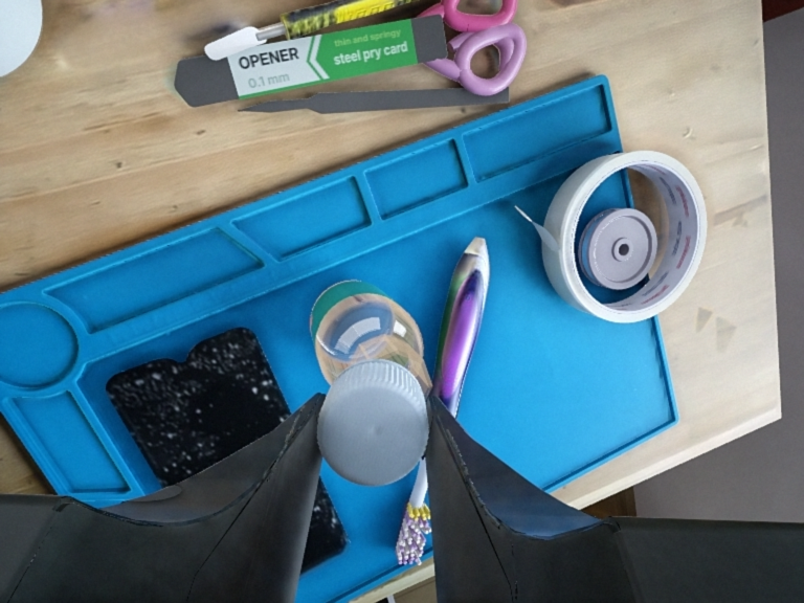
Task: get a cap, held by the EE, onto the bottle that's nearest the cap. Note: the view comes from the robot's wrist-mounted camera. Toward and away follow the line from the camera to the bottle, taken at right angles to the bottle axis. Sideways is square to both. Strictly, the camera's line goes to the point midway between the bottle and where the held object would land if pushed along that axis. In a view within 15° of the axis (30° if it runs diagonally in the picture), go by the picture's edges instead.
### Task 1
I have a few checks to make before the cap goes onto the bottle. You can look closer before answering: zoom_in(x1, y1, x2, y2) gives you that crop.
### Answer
zoom_in(220, 270, 440, 490)
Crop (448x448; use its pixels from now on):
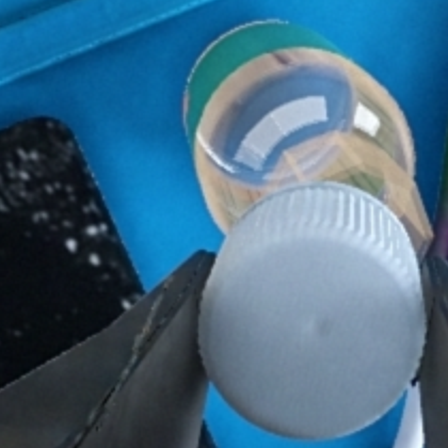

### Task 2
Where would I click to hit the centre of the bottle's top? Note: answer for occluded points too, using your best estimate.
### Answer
(357, 239)

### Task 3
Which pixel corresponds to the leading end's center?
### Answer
(317, 277)

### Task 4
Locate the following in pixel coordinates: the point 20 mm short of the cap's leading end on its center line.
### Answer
(312, 327)

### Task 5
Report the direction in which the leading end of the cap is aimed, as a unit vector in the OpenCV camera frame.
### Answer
[-0.02, -0.11, 0.99]

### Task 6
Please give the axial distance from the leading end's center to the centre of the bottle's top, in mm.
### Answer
5.8 mm

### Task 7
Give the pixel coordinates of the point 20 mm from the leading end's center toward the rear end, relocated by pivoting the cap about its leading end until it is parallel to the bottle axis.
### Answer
(346, 337)

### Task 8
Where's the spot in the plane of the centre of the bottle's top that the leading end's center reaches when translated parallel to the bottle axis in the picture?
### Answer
(310, 263)

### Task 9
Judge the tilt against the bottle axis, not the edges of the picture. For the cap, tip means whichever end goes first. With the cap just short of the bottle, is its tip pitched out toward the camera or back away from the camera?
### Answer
Back away from the camera

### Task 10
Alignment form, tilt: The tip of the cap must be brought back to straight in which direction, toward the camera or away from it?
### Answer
The tip must be brought back 11° toward the camera.

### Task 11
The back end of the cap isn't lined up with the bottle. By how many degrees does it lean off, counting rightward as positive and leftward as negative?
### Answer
-10°

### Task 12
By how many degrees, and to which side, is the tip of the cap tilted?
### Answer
10° to the right
